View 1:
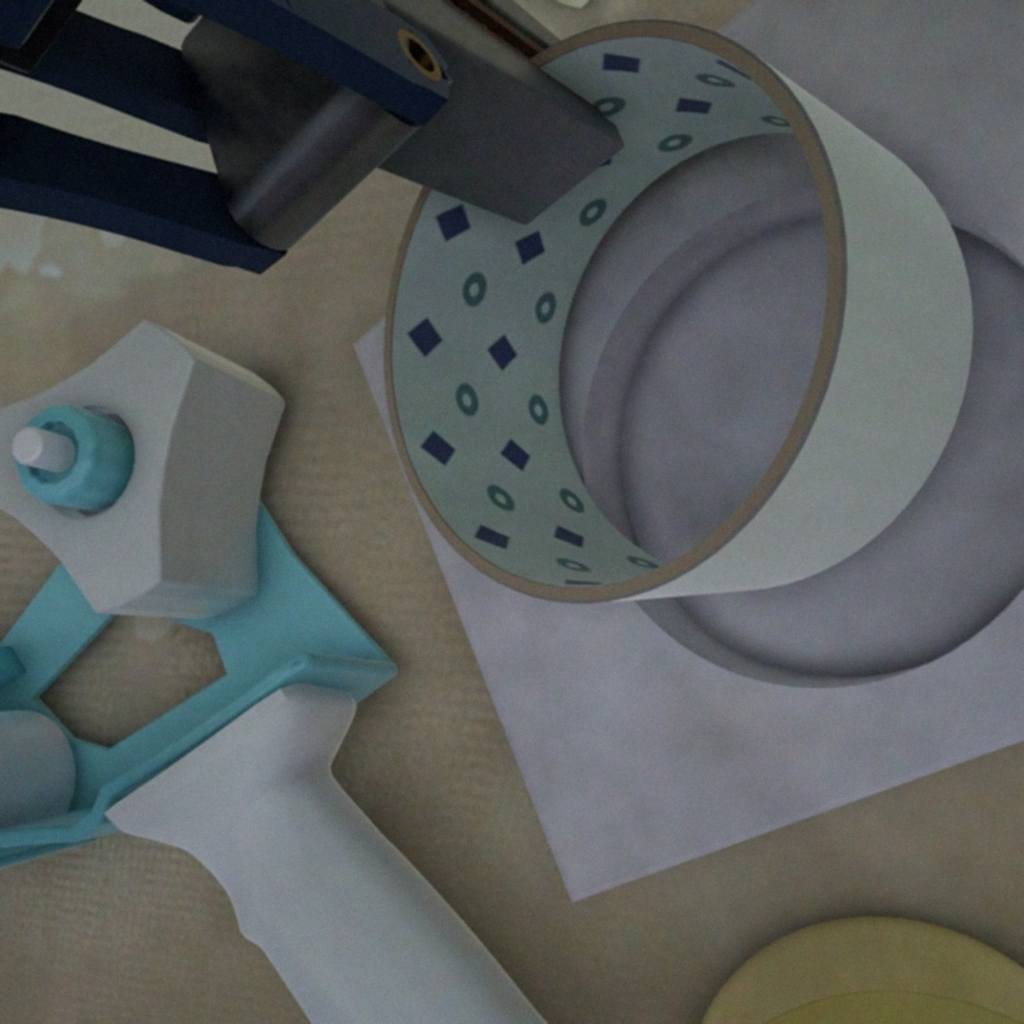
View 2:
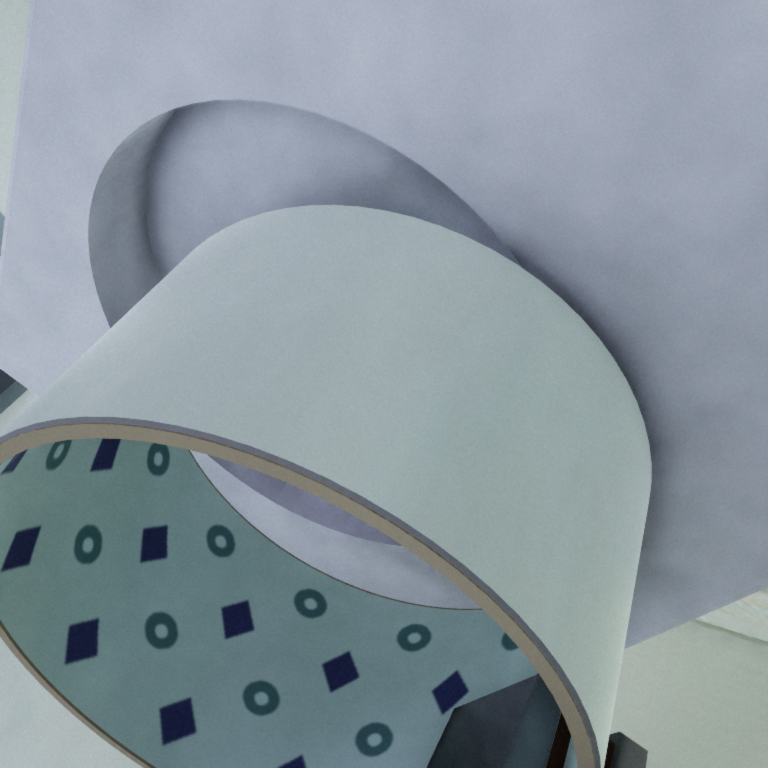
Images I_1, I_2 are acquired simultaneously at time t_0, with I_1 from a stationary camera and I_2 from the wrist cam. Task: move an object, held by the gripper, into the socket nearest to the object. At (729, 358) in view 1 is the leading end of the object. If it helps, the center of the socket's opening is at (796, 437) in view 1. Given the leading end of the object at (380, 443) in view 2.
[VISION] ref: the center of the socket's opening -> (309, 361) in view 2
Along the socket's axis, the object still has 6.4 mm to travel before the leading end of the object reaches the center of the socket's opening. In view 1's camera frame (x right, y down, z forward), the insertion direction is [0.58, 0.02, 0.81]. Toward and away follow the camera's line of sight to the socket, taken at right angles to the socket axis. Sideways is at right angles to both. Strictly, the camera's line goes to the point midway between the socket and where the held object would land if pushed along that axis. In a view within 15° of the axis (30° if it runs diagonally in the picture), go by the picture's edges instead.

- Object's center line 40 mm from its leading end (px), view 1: (587, 322)
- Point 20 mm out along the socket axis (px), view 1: (751, 427)
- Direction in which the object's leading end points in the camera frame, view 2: [0.34, -0.60, 0.73]
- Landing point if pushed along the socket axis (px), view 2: (397, 417)
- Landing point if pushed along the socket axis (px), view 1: (743, 363)
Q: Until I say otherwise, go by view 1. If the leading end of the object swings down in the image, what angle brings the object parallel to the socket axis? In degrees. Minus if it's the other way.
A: +2.2
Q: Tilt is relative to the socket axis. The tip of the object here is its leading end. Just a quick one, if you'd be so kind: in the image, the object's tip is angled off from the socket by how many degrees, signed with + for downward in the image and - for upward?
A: -2.2°
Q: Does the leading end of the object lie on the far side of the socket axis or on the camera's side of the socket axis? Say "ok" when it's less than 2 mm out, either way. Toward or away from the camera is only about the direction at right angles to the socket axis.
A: Far side
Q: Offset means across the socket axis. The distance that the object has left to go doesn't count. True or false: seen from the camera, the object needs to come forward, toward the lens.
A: True
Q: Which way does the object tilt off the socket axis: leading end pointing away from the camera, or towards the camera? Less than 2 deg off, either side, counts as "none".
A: Towards
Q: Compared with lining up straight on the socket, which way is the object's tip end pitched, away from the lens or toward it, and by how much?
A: Toward the lens, 6.3°
